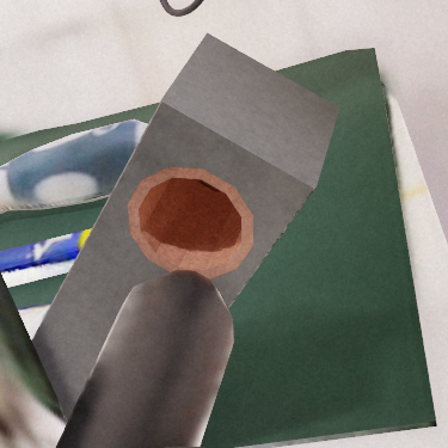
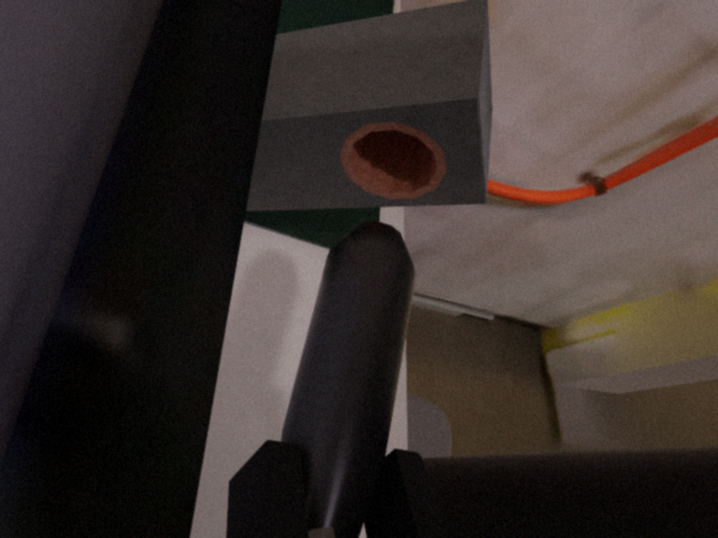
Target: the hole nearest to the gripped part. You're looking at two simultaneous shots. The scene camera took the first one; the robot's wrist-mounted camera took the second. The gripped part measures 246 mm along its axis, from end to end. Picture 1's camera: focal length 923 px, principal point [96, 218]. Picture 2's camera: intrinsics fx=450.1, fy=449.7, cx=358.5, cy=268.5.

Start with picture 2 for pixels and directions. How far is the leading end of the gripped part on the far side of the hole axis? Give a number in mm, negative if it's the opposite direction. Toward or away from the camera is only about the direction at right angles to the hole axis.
+7.1

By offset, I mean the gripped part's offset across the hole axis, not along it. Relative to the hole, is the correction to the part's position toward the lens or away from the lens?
Toward the lens

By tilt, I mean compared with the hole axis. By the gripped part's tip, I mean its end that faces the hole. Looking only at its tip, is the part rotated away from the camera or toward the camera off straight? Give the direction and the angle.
Toward the camera, 2°

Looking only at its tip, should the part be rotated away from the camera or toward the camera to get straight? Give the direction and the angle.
Away from the camera, 2°
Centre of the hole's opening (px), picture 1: [189, 224]
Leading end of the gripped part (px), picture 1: [188, 296]
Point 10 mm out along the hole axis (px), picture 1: [178, 247]
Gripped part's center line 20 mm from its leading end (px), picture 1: [164, 356]
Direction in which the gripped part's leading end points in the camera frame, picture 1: [0.31, -0.53, 0.79]
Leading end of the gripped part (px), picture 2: [377, 236]
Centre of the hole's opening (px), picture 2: [392, 164]
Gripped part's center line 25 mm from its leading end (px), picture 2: [359, 320]
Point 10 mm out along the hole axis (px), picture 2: [386, 191]
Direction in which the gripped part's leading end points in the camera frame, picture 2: [0.20, -0.86, 0.47]
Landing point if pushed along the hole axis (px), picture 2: [389, 181]
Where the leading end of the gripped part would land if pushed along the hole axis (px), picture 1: [209, 246]

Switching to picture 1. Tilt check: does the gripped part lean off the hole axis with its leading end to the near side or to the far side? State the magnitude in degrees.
1° to the near side

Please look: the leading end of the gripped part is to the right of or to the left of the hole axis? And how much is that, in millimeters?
6.3 mm right
